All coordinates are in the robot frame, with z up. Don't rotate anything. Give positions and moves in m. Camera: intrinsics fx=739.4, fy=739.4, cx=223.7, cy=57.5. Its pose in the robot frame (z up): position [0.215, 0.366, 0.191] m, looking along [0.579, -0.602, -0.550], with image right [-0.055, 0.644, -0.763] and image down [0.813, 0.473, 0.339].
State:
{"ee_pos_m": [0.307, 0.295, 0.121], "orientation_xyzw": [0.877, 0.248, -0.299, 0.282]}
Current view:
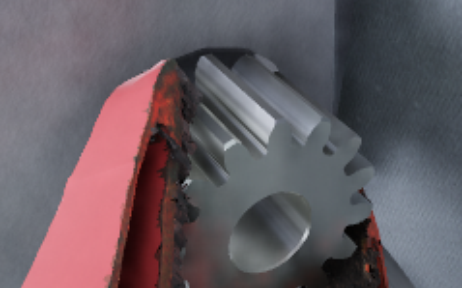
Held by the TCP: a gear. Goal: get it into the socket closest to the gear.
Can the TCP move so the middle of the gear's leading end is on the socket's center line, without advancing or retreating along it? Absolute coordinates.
[0.307, 0.295, 0.121]
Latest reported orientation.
[0.877, 0.248, -0.299, 0.282]
